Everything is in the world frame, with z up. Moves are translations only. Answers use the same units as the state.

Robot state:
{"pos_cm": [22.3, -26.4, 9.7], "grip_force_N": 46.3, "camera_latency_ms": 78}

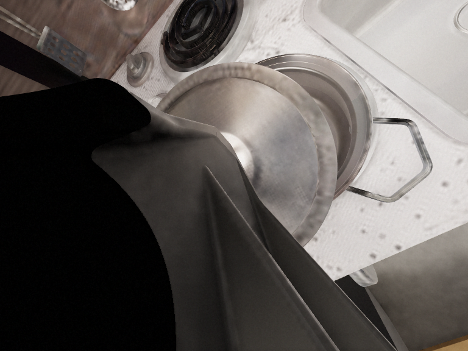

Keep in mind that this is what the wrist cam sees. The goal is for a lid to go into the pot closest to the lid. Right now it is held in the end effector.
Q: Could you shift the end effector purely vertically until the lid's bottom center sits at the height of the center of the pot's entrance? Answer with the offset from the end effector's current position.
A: [0.0, 0.0, -2.9]
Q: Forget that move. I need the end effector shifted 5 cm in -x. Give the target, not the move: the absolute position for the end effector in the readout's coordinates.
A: [17.3, -26.4, 9.7]
